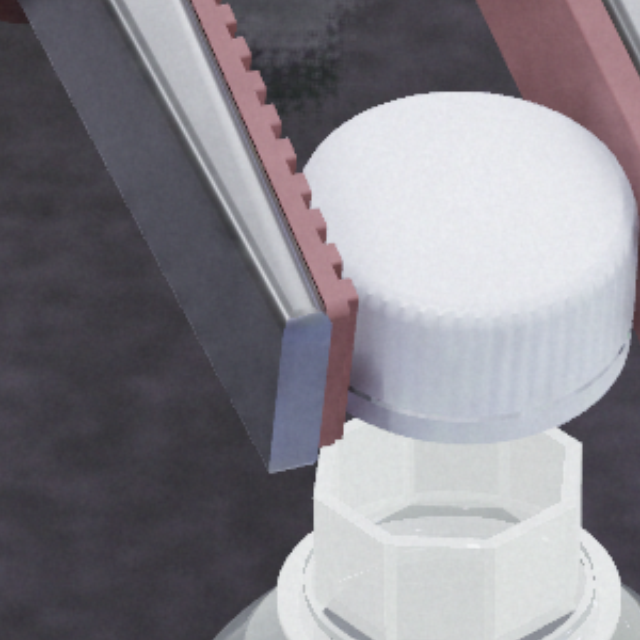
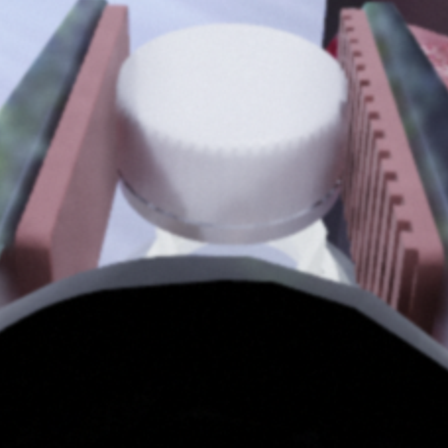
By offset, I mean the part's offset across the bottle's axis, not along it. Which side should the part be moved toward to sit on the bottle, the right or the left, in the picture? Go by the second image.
right
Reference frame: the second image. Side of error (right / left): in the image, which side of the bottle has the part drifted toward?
Left
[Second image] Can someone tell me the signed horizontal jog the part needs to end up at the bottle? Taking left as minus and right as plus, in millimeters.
+1.7 mm
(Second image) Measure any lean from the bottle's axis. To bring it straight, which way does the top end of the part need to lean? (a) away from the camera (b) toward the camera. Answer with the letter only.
b
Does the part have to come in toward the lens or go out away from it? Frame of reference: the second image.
out
